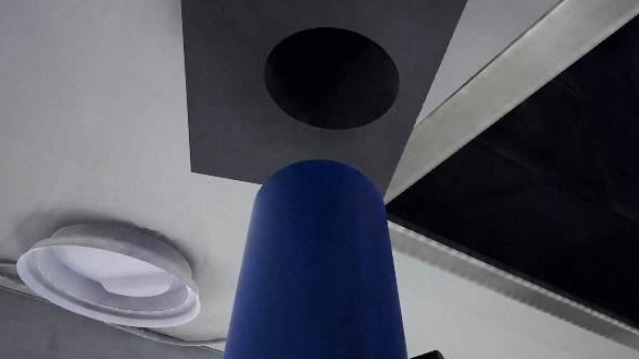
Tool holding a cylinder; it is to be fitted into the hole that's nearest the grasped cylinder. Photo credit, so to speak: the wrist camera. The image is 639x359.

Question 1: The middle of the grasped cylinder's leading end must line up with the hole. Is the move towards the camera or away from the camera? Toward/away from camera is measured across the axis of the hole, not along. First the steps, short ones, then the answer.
Leading end at (318, 215), hole at (331, 83)
Gap along the axis ≈ 23.8 mm
Pushed straight in, it lands at (329, 136)
Its miss has a component of 52.6 px away from the camera
Scale that way ≈ 2.94 px/mm
Offset = 52.6 / 2.94 = 17.9 mm
Answer: towards

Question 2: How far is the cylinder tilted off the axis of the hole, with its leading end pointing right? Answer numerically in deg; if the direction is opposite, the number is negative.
-4

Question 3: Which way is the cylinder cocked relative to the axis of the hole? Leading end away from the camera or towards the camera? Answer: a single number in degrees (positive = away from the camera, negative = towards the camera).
+21
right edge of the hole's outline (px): (398, 92)
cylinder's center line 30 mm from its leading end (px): (316, 316)
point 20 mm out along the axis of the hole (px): (321, 151)
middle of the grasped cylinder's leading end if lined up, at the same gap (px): (319, 165)
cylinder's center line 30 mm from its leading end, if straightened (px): (300, 348)
